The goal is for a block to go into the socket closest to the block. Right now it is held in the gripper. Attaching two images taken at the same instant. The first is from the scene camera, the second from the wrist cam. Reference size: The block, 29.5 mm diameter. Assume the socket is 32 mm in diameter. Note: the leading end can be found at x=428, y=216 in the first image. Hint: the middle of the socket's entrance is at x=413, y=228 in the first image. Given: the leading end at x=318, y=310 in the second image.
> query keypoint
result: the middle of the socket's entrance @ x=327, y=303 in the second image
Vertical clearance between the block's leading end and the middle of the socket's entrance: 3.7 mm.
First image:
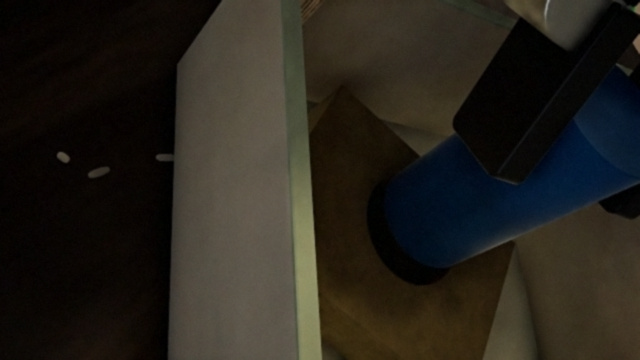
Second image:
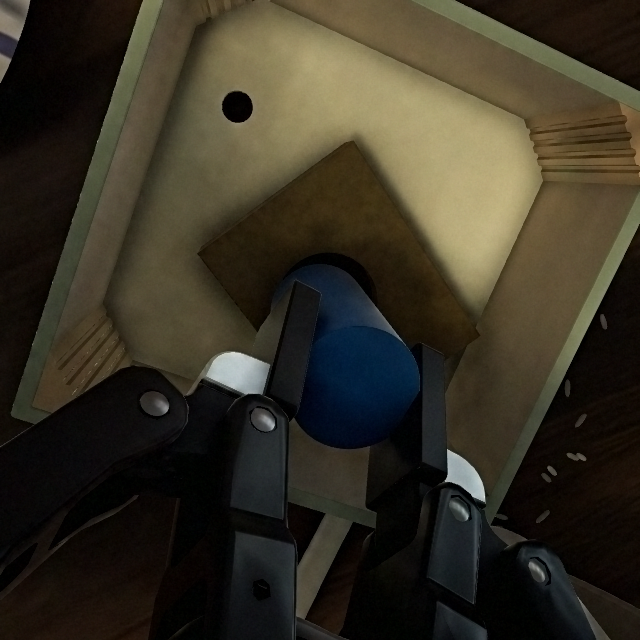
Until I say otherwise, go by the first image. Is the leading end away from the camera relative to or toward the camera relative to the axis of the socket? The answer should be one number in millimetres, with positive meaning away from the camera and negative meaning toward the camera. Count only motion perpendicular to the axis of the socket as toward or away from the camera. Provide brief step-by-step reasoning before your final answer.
The first image: leading end at x=428, y=216, socket at x=413, y=228
The second image: leading end at x=318, y=310, socket at x=327, y=303
Let g be the gap along the axis, d the offset away from the first image's camera, and s the offset downward in the first image
s ≈ -1.3 mm
In the first image it looks 5.0 mm out along the axis: 0.71 g + 0.71 d = 5.0
In the second image it looks -3.5 mm across the axis (right is positive): -0.89 d + 0.46 s = -3.5
Solving: g = 3.8 mm, d = 3.3 mm
So: +3.3

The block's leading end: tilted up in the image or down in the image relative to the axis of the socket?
down

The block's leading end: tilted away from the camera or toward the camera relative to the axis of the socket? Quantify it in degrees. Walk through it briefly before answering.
If it were straight, the block would be seen about 47° from end-on
It's seen about 45° from end-on
Its tail end leans 47 - 45 = 2° toward the camera, so its leading end points away from the camera
So: away, 2°

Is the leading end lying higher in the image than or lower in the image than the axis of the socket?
higher
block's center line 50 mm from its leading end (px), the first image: x=575, y=133
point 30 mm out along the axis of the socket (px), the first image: x=495, y=193
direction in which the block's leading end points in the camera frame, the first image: [-0.48, 0.40, 0.78]
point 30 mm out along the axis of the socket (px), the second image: x=340, y=326
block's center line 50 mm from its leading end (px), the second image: x=347, y=373
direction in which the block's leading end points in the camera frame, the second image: [-0.14, -0.31, 0.94]
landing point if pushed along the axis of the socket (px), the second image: x=317, y=307
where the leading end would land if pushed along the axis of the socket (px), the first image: x=419, y=220

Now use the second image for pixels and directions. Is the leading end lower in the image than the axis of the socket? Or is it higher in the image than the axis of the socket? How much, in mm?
lower, 1.3 mm
